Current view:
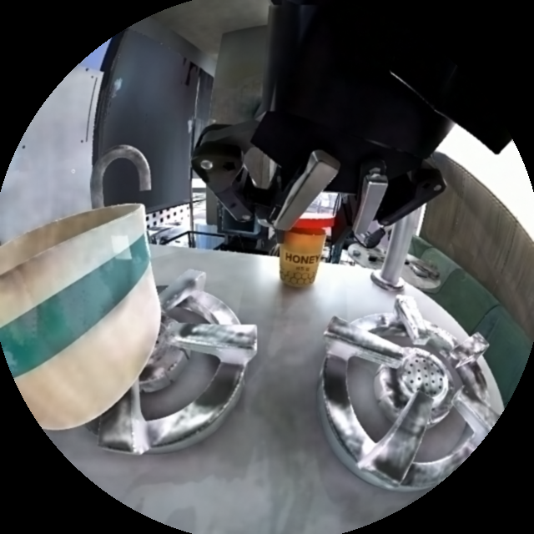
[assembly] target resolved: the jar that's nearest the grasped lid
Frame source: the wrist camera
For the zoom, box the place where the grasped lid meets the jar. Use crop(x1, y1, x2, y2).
crop(250, 200, 350, 300)
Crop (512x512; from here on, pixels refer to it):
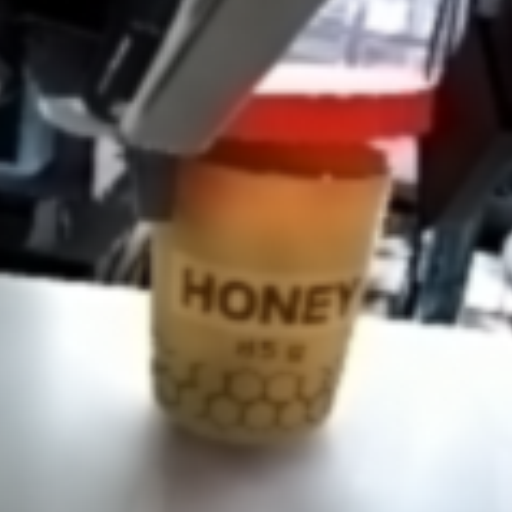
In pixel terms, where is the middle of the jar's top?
[272, 142]
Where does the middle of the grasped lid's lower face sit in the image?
[294, 119]
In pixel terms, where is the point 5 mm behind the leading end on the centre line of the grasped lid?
[294, 91]
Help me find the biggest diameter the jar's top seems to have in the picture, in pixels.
250
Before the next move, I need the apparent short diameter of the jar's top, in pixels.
57
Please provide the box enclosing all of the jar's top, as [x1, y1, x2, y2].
[147, 114, 396, 178]
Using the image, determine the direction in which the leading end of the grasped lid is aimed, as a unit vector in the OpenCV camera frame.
[0.03, 0.93, 0.37]
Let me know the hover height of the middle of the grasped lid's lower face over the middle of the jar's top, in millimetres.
4.9
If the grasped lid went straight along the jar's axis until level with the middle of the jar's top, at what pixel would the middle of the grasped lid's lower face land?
[291, 145]
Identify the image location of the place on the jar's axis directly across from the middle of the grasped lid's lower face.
[275, 116]
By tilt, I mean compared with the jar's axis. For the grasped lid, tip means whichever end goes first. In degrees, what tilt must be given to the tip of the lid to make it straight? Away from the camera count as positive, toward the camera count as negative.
+3°
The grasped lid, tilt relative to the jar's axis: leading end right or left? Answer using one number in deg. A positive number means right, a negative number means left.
6
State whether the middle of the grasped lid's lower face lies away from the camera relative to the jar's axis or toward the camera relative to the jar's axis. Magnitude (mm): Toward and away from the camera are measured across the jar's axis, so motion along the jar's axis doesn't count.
Can't tell exactly from this view: probably between 5.0 mm toward and 10.0 mm away. A closer look or another angle would help.
